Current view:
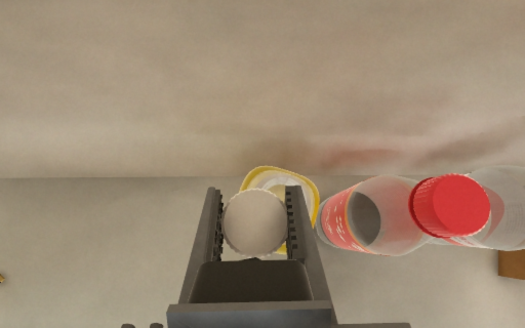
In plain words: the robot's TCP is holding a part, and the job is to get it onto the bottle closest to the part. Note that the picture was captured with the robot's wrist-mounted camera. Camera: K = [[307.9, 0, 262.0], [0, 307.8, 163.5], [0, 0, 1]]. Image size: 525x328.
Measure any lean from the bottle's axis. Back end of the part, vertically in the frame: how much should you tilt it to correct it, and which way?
5°, down
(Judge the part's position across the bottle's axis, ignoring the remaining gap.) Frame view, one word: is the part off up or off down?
down
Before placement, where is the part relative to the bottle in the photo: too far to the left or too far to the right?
It's too far to the left.
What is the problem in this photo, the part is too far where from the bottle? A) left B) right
A
